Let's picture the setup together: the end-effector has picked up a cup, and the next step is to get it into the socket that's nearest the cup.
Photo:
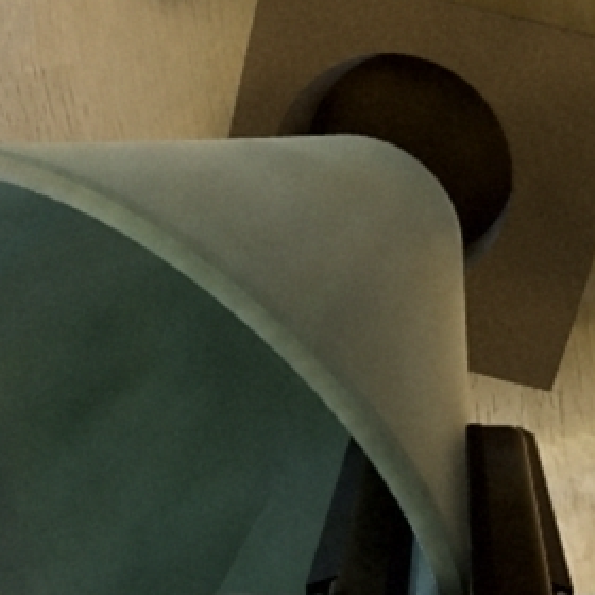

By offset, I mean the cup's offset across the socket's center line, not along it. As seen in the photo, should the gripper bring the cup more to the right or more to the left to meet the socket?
It should bring it more to the right.

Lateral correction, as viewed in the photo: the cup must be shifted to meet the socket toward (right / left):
Right

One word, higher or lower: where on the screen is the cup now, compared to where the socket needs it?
lower
